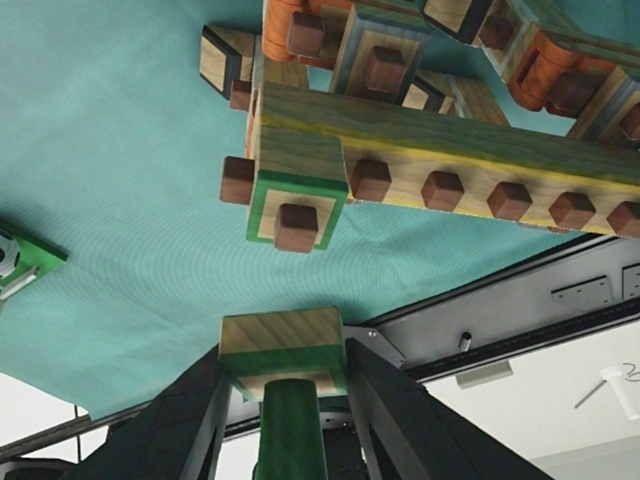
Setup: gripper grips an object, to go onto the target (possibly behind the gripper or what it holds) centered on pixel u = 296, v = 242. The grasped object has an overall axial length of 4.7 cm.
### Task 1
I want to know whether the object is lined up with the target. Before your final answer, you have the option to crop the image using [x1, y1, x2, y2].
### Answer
[120, 130, 470, 480]
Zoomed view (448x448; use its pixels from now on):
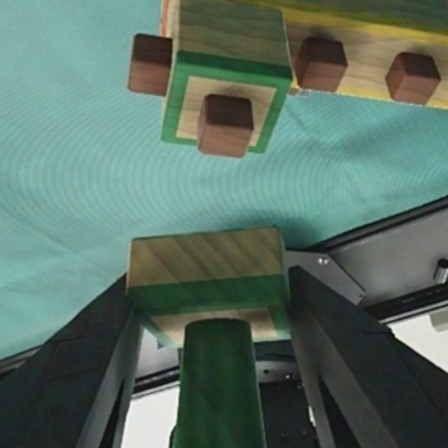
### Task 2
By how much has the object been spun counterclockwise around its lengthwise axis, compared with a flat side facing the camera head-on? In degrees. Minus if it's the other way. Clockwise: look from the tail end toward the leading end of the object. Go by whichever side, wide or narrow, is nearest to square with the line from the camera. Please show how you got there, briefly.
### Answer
Across its leading end, its midline runs from x=148, y=262 to x=286, y=250
Square to the camera, that would run from x=146, y=258 to x=286, y=254
So it's rolled about 10° counterclockwise
Answer: 10
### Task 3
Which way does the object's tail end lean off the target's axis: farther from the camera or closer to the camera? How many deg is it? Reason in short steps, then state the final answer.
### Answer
If it were straight, the object would be seen about 58° from end-on
It's seen about 69° from end-on
Its tail end leans 69 - 58 = 11° farther from the camera, so its leading end points closer to the camera
Answer: farther, 11 degrees
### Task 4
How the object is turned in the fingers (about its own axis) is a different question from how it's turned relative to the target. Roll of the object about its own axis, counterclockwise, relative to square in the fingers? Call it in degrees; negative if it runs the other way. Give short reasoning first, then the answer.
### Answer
Across its leading end, its midline runs from x=148, y=262 to x=286, y=250
Square in the fingers, that would run from x=146, y=257 to x=285, y=255
So it's rolled about 13° counterclockwise
Answer: 13
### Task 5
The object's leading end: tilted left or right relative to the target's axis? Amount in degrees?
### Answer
right, 1 degree
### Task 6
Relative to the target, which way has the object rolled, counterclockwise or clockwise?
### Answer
counterclockwise
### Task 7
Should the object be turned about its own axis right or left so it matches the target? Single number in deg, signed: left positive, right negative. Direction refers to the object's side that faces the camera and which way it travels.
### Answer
-21
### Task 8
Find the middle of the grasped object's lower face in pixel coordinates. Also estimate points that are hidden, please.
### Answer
x=216, y=256
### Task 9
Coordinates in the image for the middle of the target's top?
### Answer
x=225, y=143
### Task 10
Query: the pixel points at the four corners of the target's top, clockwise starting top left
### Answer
x=206, y=124, x=254, y=130, x=243, y=161, x=197, y=156
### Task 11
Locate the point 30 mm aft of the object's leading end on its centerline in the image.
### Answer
x=218, y=399
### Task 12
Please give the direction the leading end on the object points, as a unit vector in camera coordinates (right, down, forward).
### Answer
[-0.05, -0.85, 0.52]
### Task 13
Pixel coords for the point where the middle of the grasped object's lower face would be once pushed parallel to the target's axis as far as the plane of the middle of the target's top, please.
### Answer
x=214, y=144
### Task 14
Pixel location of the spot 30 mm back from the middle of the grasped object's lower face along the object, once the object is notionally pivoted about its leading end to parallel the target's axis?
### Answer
x=220, y=391
